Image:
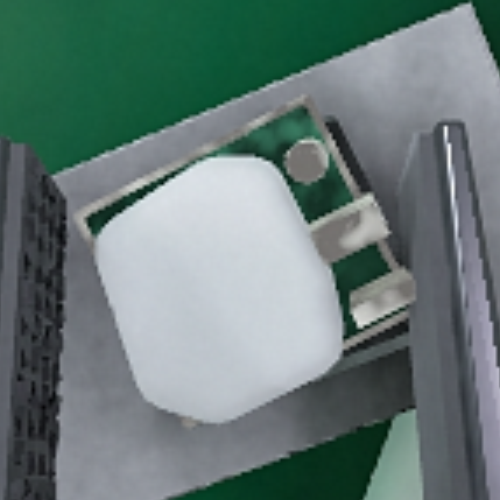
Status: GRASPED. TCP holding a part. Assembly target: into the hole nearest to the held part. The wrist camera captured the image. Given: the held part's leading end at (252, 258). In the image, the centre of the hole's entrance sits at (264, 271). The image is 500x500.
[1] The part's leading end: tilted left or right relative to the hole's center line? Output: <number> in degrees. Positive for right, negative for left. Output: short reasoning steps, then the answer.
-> Leading end at (252, 258)
20 mm back along its center line: (237, 283)
If it were straight, that would be at (220, 275)
The difference has a component of 16.1 px right
At about 7.26 px/mm, that's 16.1 / 7.26 = 2.2 mm
Its back end leans asin(2.2 / 20) = 6° that way, so its leading end points left
=> -6
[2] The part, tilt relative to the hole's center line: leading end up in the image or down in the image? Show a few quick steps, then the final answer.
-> Leading end at (252, 258)
20 mm back along its center line: (237, 283)
If it were straight, that would be at (220, 275)
The difference has a component of 7.7 px down in the image
At about 7.4 px/mm, that's 7.7 / 7.4 = 1.0 mm
Its back end leans asin(1.0 / 20) = 3° that way, so its leading end points up in the image
=> Up
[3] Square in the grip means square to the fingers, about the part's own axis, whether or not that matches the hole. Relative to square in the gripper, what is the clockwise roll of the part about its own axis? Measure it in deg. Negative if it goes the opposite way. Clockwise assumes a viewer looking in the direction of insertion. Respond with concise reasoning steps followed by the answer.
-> Across its leading end, its midline runs from (195, 150) to (307, 365)
Square in the fingers, that would run from (247, 137) to (256, 379)
So it's rolled about 25° counterclockwise
=> -25
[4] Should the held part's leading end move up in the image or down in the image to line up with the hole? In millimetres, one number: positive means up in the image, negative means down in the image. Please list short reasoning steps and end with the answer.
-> Leading end at (252, 258), hole at (264, 271)
Gap along the axis ≈ 8.6 mm
Pushed straight in, it lands at (263, 253)
Its miss has a component of 17.7 px up in the image
Scale that way ≈ 6.06 px/mm
Offset = 17.7 / 6.06 = 2.9 mm
=> -2.9
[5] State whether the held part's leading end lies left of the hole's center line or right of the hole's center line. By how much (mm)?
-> Left, 0.2 mm
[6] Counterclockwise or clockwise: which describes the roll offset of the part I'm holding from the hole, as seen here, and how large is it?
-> Counterclockwise, 5°.
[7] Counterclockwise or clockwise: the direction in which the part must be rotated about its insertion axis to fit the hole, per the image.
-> clockwise
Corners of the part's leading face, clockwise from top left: (74, 212), (317, 88), (428, 304), (188, 426)
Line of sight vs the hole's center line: 13°
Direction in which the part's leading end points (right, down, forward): [0.00, -0.05, 1.00]
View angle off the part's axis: 11°
